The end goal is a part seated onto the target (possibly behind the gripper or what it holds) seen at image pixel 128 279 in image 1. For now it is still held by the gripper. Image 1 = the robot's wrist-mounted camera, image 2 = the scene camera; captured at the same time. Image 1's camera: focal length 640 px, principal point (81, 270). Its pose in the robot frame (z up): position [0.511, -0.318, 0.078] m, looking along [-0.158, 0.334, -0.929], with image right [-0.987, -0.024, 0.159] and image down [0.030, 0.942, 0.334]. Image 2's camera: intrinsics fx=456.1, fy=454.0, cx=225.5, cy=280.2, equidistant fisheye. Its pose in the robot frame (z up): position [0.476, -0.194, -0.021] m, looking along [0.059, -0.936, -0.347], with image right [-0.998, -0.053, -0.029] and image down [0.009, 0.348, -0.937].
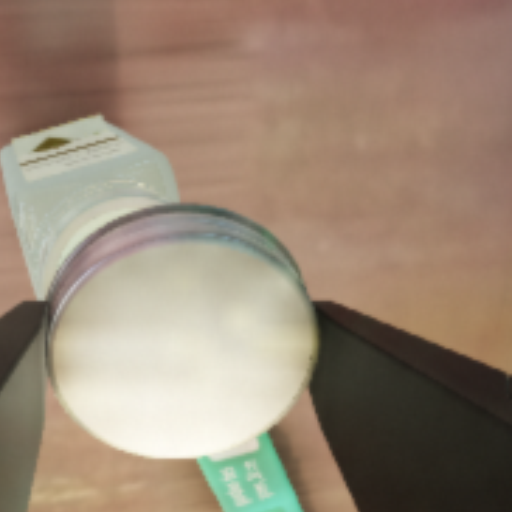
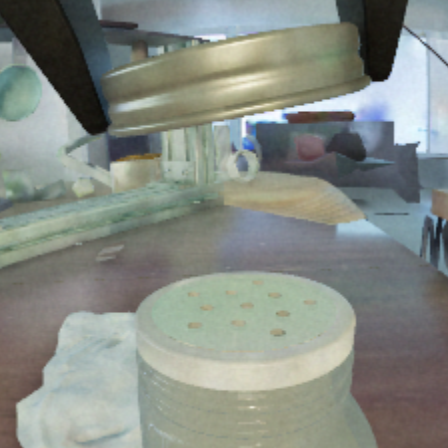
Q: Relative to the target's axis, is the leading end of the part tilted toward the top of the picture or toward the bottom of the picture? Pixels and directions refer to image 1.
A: Up

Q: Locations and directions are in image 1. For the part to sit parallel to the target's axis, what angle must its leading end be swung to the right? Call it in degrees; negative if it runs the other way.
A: -10

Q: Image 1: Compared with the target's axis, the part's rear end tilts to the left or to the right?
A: Left

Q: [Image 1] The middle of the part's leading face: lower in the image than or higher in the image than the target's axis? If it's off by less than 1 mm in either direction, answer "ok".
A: Higher

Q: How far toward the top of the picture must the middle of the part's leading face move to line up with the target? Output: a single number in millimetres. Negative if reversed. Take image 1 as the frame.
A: -5.0
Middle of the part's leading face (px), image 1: (173, 323)
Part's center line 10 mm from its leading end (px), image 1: (180, 357)
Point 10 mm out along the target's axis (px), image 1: (139, 296)
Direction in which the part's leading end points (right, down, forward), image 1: [0.02, -0.46, 0.89]
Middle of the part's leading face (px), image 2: (239, 103)
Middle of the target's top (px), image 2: (245, 305)
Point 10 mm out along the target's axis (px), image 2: (244, 251)
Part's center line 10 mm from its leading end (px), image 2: (226, 46)
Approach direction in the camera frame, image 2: [0.03, 0.94, 0.35]
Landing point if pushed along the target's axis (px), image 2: (243, 294)
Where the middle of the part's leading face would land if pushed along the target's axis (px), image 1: (127, 258)
